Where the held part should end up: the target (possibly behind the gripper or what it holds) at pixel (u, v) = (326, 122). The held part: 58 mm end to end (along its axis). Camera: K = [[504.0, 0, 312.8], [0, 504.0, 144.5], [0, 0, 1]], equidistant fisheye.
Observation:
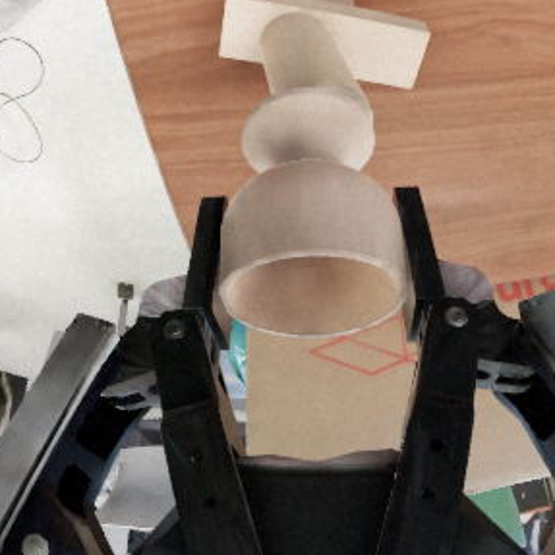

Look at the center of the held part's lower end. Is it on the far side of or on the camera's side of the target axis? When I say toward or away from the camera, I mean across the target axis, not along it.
camera's side

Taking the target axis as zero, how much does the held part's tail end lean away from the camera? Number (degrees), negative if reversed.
9.0

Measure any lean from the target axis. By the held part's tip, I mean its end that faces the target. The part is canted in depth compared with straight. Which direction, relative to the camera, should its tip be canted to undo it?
Away from the camera

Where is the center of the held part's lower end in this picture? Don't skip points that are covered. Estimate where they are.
(307, 135)

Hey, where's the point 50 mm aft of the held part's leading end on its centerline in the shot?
(312, 275)

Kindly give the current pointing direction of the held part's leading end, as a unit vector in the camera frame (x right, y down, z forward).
[-0.03, -0.71, 0.70]

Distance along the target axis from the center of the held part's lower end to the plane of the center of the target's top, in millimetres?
9.7 mm

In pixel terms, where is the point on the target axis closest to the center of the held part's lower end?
(327, 139)

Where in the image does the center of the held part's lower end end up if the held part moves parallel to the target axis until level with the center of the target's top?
(307, 119)

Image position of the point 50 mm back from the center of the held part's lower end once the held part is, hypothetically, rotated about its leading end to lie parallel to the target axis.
(311, 257)
